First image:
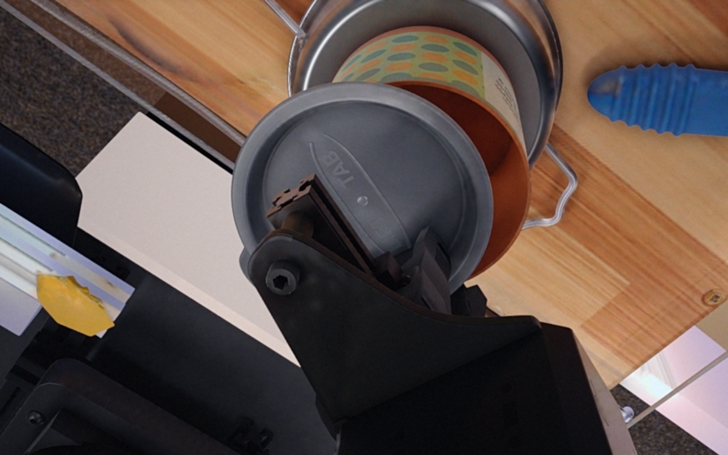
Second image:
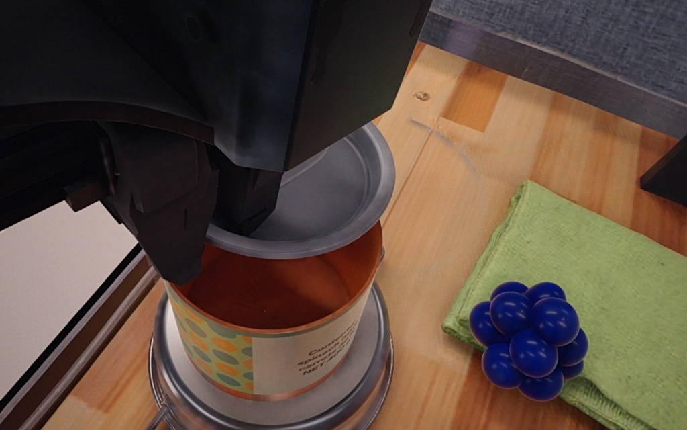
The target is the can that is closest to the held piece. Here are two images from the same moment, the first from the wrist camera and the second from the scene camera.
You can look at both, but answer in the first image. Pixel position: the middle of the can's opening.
(411, 194)
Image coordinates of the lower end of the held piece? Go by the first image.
(363, 200)
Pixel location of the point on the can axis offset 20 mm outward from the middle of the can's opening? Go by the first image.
(408, 231)
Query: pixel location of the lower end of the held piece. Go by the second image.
(276, 172)
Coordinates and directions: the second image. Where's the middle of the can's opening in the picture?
(272, 228)
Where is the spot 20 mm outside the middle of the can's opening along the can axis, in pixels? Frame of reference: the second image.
(274, 182)
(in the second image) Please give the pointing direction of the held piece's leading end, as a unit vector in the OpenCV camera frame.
[-0.15, 0.63, 0.76]
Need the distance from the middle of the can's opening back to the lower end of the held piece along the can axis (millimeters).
10
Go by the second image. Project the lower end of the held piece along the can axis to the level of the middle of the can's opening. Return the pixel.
(275, 193)
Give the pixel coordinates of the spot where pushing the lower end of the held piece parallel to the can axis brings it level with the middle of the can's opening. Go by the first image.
(366, 183)
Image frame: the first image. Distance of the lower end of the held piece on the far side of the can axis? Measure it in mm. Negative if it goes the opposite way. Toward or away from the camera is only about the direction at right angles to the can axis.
-1
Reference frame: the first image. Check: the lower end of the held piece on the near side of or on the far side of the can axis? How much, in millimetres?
1 mm to the near side
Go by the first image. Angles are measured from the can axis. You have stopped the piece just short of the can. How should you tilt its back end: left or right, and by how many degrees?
Right, 3°
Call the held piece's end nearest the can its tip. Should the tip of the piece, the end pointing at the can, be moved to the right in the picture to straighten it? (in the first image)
No
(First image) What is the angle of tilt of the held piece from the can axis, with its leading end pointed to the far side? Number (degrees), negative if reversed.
2
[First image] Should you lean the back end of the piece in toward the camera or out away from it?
away
